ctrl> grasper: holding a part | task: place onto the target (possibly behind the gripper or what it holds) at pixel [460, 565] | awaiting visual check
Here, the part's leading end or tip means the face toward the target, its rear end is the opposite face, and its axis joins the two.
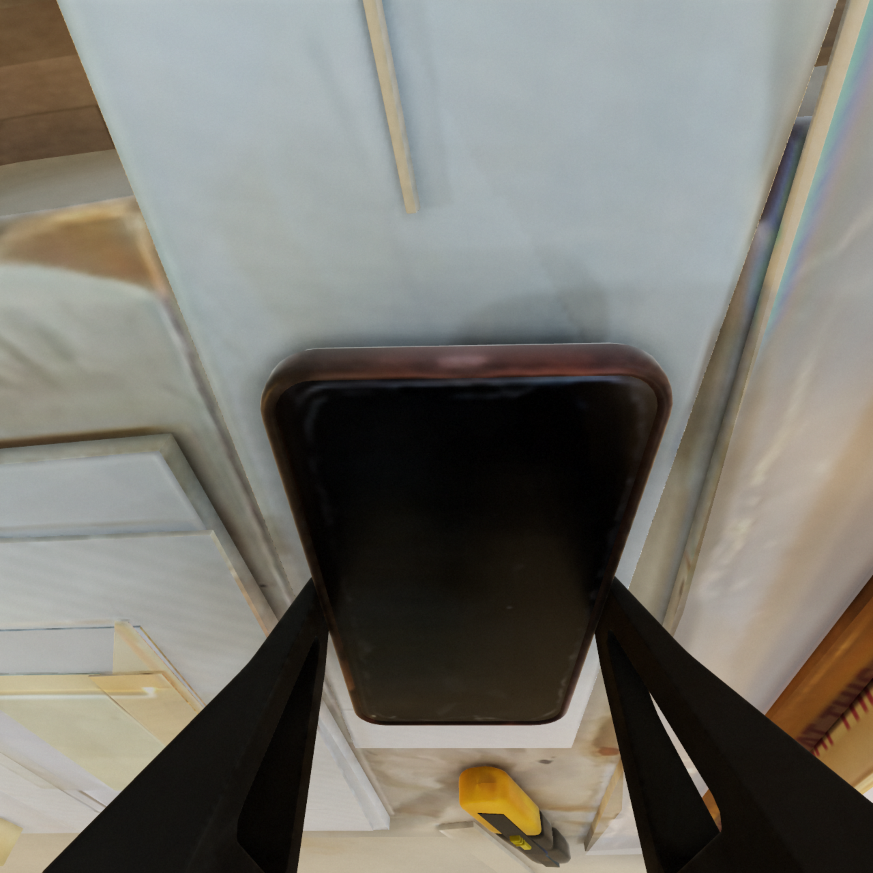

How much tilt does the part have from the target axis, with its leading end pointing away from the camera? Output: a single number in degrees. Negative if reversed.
-1
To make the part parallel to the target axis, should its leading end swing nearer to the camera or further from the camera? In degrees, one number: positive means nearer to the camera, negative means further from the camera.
-1
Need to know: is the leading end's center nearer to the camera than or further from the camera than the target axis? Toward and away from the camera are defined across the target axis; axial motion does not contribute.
Nearer
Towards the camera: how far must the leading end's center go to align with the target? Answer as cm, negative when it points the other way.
-0.58
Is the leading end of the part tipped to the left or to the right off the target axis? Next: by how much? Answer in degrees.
Left, 1°
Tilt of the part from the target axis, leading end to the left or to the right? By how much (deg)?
Left, 1°
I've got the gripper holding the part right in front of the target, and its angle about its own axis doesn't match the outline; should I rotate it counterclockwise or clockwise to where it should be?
Rotate it 2° counterclockwise.
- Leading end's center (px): [460, 583]
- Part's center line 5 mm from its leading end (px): [461, 599]
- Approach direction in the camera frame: [0.02, -0.63, 0.78]
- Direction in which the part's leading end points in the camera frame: [0.01, -0.64, 0.77]
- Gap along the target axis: 1.01 cm
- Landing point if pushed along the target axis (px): [460, 553]
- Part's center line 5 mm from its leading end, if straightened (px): [461, 599]
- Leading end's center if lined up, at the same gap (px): [461, 595]
